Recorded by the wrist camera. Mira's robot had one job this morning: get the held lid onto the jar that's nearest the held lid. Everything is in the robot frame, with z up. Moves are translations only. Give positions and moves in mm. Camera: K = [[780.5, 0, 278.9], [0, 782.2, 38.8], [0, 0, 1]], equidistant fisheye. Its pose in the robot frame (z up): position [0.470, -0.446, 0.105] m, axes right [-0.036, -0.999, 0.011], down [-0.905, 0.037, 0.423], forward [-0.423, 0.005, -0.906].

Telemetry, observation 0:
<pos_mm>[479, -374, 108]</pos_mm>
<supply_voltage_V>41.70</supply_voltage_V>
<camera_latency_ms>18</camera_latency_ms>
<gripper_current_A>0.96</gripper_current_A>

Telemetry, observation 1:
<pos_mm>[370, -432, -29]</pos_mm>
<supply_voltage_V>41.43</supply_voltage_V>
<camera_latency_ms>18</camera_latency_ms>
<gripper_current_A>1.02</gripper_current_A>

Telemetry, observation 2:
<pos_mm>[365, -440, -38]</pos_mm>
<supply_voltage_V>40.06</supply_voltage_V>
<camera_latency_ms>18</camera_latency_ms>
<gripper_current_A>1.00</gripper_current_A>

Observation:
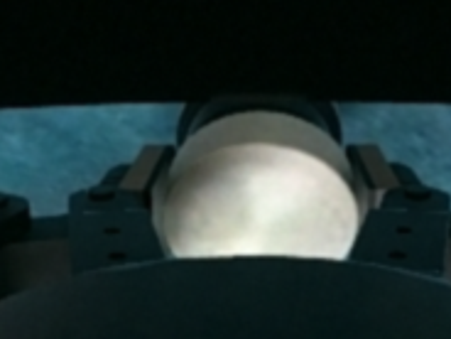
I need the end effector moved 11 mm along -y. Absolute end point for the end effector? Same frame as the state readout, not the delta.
[365, -451, -38]
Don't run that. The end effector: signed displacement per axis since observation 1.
[-5, -8, -9]
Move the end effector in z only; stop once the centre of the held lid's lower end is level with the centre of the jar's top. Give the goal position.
[365, -440, -47]
